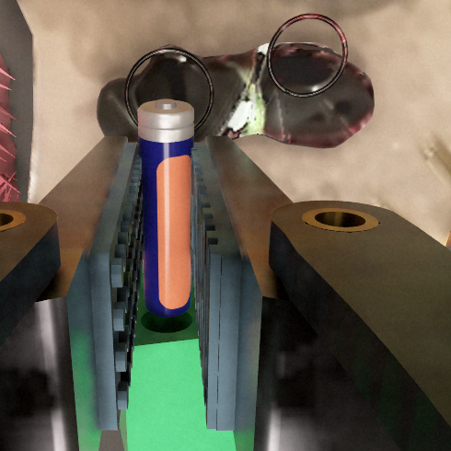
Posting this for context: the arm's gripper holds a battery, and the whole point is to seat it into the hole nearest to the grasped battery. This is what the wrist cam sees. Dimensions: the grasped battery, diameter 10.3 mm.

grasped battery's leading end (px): (167, 304)
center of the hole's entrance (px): (166, 319)
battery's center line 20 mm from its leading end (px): (166, 222)
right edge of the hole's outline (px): (192, 319)
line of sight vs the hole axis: 62°
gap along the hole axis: 2 mm
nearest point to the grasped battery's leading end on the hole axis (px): (166, 309)
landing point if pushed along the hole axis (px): (167, 314)
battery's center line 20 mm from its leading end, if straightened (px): (166, 217)

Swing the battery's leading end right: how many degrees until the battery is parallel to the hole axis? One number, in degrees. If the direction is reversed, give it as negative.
0

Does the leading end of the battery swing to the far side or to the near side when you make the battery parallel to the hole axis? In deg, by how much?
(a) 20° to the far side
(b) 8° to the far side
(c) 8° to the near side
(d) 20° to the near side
c

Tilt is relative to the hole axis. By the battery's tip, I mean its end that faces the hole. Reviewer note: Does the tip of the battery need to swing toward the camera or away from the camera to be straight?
The tip needs to swing 8° toward the camera.
